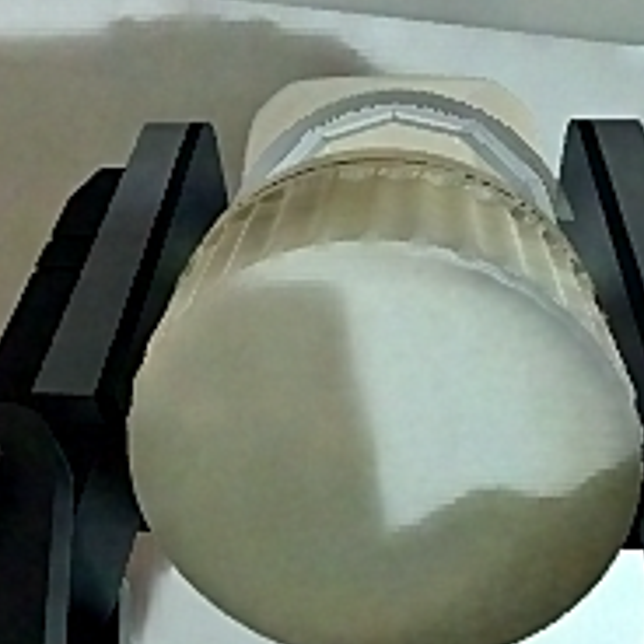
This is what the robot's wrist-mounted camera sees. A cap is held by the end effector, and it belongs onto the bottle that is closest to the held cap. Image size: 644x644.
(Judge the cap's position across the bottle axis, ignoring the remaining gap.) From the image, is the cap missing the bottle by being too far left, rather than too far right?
Yes
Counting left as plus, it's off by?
1.6 mm
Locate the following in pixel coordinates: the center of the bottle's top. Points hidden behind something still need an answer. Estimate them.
(399, 268)
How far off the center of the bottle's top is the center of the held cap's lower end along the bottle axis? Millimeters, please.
Unclear when looking along the axis: roughly 0 to 10 mm. A side view would help.
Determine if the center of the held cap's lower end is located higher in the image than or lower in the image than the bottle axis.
Lower
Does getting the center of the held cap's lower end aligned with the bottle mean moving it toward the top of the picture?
Yes
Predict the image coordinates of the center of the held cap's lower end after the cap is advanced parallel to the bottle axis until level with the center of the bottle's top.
(385, 329)
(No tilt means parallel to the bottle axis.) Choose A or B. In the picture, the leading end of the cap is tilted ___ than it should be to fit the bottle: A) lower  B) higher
B
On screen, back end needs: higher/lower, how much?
Higher, 18°
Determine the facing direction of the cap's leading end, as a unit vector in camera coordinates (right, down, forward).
[0.09, -0.30, 0.95]
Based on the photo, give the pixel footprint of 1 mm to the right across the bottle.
9.3
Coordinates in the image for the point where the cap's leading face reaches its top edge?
(383, 145)
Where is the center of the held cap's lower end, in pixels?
(385, 345)
